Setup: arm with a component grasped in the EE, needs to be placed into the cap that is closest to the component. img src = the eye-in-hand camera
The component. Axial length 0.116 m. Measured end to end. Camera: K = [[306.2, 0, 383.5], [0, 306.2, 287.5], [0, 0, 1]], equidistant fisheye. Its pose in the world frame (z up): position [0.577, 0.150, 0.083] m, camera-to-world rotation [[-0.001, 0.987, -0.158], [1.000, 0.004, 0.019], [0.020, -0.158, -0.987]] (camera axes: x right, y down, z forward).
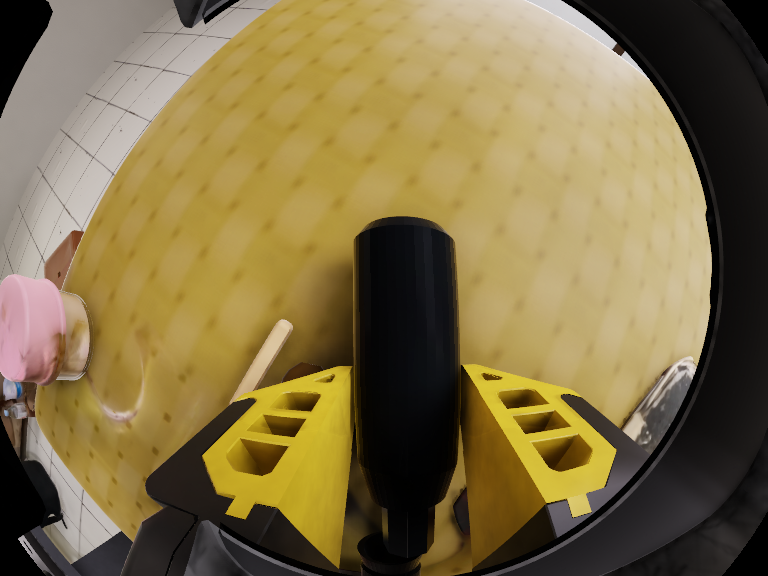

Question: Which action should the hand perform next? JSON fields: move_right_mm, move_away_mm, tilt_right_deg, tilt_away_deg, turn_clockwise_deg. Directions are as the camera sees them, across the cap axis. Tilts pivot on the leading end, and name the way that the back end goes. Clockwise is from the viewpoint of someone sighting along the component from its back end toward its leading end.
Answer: {"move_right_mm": -6.4, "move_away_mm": 2.8, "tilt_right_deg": 1, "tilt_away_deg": 0, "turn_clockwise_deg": 0}

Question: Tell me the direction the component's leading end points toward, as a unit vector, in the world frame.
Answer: [1.00, 0.02, 0.00]

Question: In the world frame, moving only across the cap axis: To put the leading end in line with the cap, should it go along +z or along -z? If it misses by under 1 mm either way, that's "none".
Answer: -z

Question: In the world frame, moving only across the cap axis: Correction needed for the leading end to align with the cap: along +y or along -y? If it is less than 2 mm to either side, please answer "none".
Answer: -y

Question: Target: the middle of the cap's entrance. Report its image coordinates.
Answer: (391, 546)

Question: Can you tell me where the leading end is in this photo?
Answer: (408, 543)

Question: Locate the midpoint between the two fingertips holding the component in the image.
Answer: (407, 378)

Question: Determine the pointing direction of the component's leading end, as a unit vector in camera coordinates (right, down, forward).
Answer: [0.02, 0.99, -0.15]

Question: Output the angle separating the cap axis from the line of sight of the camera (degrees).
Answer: 50°

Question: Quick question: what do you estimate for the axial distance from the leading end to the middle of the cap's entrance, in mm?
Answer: 4.4 mm

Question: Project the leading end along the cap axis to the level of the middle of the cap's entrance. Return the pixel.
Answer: (408, 551)
